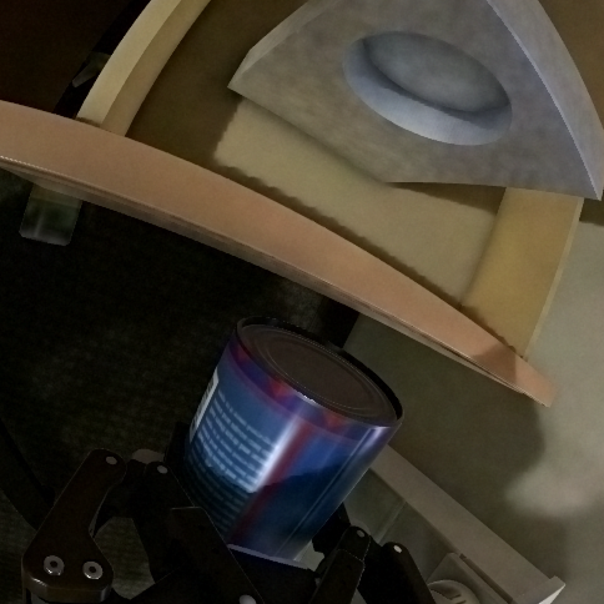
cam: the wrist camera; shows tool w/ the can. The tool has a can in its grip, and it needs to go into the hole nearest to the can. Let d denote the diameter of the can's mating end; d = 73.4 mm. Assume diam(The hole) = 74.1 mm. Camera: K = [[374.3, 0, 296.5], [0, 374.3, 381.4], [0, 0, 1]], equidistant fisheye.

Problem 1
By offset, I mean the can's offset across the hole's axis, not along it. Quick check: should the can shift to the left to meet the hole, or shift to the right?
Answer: It should shift to the left.

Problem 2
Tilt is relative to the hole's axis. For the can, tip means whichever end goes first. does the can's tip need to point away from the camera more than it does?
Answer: yes

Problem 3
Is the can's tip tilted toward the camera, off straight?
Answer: Yes.

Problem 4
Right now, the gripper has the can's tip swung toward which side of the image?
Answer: Right
